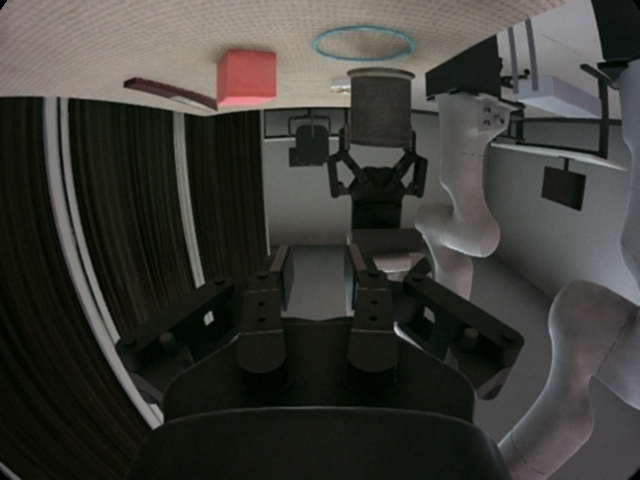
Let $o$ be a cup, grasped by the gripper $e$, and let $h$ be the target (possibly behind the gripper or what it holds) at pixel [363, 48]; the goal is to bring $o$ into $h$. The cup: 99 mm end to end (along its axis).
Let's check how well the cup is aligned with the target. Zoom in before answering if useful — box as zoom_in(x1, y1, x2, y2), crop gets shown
zoom_in(250, 0, 460, 210)
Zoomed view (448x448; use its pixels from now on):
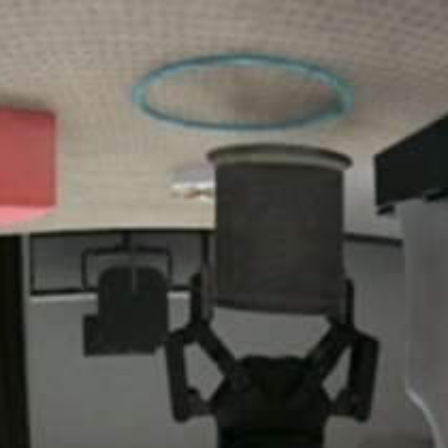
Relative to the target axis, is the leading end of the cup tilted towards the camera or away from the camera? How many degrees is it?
towards, 7 degrees
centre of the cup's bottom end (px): (279, 155)
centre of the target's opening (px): (241, 102)
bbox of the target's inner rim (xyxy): [139, 64, 344, 131]
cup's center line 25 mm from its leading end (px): (279, 193)
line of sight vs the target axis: 69 degrees
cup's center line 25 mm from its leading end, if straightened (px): (280, 192)
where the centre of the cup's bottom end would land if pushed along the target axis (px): (277, 109)
